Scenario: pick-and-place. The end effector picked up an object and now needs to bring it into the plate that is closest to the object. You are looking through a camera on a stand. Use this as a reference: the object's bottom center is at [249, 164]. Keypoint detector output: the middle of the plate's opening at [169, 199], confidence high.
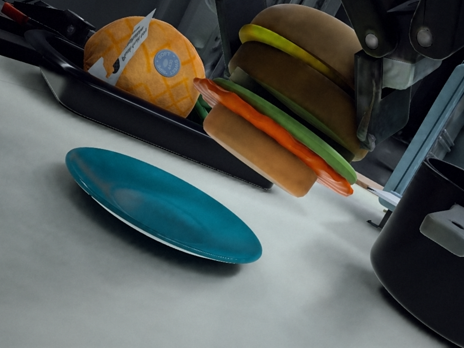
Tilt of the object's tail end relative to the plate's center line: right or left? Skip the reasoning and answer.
Right
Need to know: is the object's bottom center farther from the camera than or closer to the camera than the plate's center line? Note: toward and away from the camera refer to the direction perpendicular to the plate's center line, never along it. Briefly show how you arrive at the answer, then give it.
Bottom at [249, 164], plate at [169, 199]
Gap along the axis ≈ 35.3 mm
Pushed straight in, it lands at [209, 237]
Its miss has a component of 14.0 px closer to the camera
Scale that way ≈ 0.63 px/mm
Offset = 14.0 / 0.63 = 22.2 mm
=> Closer
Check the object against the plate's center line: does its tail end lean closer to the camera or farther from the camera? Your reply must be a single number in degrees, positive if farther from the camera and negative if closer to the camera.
9
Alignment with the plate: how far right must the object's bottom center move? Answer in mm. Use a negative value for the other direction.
-23.7
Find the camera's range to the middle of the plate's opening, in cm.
24.7 cm
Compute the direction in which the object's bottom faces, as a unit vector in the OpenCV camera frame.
[-0.59, 0.81, -0.02]
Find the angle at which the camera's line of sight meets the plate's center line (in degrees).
75°
